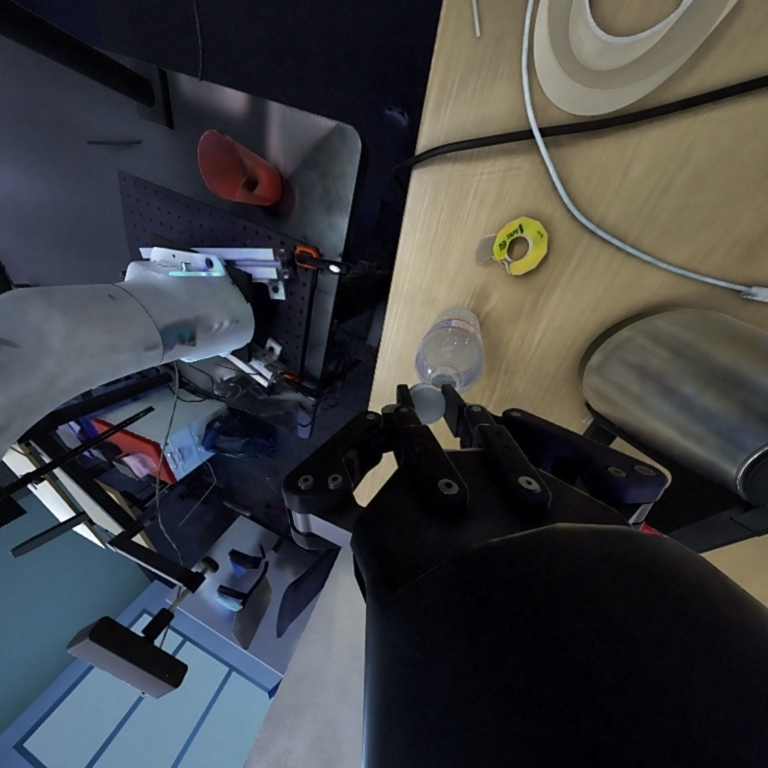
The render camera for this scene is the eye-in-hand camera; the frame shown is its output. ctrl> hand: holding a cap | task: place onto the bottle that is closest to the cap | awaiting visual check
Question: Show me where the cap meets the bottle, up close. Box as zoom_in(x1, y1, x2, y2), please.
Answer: zoom_in(380, 330, 490, 440)
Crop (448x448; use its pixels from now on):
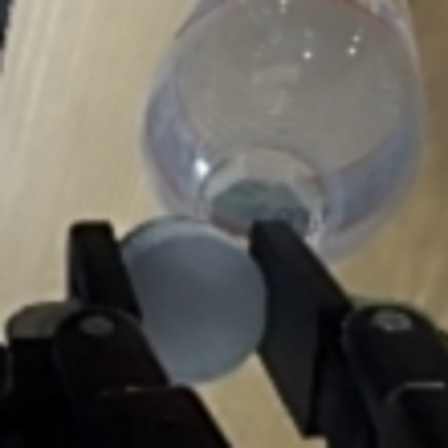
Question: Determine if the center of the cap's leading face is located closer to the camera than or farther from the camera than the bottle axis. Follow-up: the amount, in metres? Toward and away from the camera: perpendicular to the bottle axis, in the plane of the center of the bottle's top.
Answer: farther, 0.009 m
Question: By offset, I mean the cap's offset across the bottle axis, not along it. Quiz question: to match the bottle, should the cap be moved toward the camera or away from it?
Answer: Toward it
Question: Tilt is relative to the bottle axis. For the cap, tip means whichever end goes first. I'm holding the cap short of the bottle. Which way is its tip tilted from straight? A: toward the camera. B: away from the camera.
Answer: B
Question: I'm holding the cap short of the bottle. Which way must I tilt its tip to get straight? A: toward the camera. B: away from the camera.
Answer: A
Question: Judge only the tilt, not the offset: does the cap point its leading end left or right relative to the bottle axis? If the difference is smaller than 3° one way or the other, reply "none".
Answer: left
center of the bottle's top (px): (257, 227)
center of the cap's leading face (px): (175, 292)
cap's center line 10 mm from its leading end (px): (187, 308)
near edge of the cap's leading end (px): (189, 214)
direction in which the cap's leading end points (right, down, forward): [-0.03, -0.21, 0.98]
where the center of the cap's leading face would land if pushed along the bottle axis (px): (189, 252)
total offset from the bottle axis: 0.014 m
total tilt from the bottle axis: 25°
